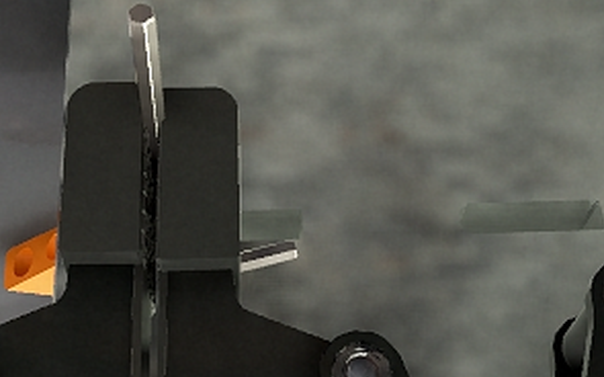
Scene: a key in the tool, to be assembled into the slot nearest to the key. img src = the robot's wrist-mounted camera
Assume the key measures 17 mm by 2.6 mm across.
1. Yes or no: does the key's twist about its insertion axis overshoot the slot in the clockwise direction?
No

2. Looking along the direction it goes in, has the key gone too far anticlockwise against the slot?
Yes

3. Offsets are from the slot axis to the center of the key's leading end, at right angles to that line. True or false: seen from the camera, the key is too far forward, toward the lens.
True

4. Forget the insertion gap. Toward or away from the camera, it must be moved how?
Away from the camera

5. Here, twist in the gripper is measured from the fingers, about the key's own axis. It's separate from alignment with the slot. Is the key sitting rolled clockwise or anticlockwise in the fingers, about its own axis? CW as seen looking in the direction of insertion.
anticlockwise

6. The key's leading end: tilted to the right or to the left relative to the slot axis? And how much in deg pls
left, 1 degree

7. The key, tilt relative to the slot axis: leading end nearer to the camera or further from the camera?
nearer

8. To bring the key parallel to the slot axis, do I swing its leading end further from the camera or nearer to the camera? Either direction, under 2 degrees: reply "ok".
further
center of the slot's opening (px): (231, 226)
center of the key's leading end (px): (232, 268)
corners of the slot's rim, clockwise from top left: (160, 213), (301, 208), (303, 239), (160, 243)
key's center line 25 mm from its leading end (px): (230, 168)
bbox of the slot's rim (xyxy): [160, 208, 303, 243]
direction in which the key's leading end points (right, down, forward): [0.01, 0.62, 0.79]
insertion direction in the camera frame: [0.02, 0.54, 0.84]
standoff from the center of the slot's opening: 3.1 mm
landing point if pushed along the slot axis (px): (232, 276)
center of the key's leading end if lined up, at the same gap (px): (230, 216)
